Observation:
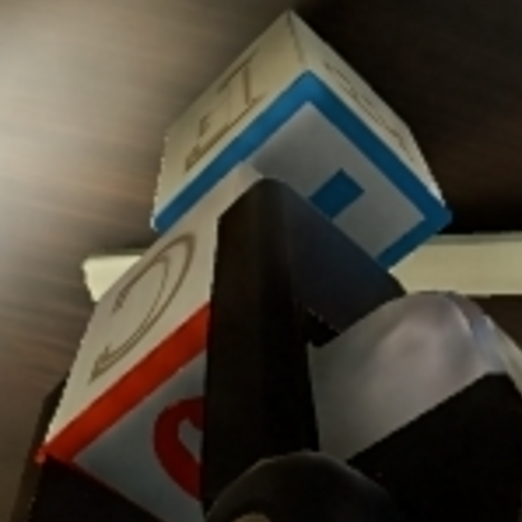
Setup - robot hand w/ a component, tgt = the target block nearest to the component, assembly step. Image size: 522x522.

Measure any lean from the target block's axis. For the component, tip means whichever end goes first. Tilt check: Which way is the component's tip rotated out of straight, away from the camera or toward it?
The tip is rotated 4° away from the camera.
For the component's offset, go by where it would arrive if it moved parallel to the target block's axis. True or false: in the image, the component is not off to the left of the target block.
False
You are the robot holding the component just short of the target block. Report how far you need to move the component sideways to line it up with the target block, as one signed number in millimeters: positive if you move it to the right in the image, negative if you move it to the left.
+7.5 mm
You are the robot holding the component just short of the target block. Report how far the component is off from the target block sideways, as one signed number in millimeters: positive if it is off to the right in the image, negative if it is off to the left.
-7.5 mm
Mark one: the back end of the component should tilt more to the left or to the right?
right
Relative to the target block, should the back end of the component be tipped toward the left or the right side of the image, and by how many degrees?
Toward the right side, 3 degrees
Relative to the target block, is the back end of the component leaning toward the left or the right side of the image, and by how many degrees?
Toward the left side, 3 degrees
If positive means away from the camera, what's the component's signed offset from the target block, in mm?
+9.9 mm
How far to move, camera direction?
9.9 mm toward the camera.
